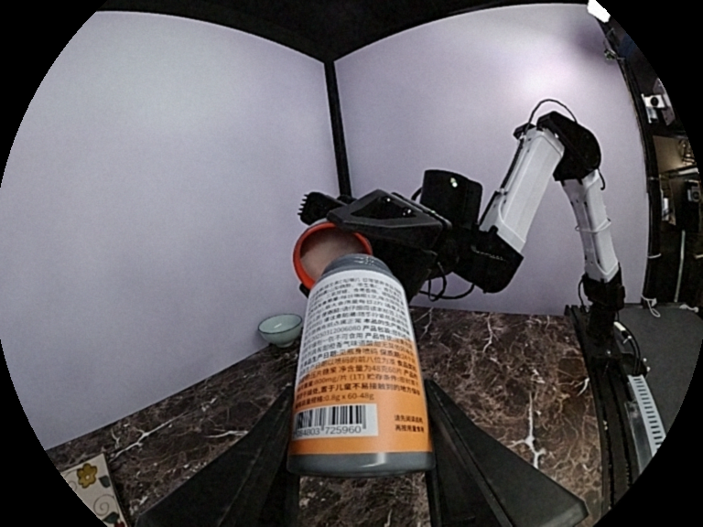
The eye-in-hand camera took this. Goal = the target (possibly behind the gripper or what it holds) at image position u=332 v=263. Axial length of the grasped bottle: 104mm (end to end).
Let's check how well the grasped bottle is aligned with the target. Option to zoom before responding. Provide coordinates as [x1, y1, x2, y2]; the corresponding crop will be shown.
[220, 157, 590, 527]
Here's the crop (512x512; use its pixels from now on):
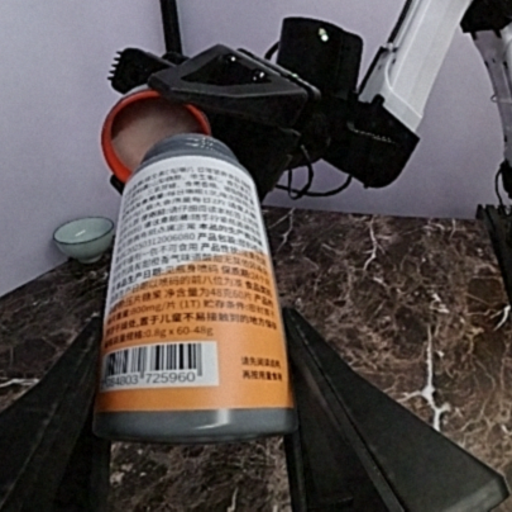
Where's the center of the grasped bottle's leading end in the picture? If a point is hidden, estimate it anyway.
[189, 172]
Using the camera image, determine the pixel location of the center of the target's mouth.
[155, 146]
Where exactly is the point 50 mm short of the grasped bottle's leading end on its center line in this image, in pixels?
[192, 274]
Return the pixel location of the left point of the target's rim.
[104, 142]
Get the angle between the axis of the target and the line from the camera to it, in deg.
23°
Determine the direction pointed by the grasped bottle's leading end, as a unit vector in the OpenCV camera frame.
[0.00, -0.62, 0.79]
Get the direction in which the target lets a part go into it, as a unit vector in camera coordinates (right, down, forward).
[0.01, -0.39, 0.92]
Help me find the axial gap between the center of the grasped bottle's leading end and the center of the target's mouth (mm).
11.5 mm
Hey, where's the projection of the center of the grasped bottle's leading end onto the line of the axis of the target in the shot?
[153, 157]
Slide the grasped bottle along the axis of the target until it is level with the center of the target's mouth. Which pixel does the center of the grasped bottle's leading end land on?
[188, 160]
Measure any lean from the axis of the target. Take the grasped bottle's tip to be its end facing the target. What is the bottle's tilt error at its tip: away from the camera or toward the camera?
The tip is off by 15° toward the camera.
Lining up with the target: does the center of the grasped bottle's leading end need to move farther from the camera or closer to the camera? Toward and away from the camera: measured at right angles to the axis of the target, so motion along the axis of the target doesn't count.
Closer
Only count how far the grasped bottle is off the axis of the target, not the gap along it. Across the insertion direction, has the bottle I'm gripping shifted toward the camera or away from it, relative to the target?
It has shifted away from the camera.
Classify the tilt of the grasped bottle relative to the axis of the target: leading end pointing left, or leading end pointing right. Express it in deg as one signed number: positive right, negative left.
-2
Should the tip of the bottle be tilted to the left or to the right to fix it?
The tip should be tilted to the right.
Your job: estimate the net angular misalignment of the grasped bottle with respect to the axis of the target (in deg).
15°
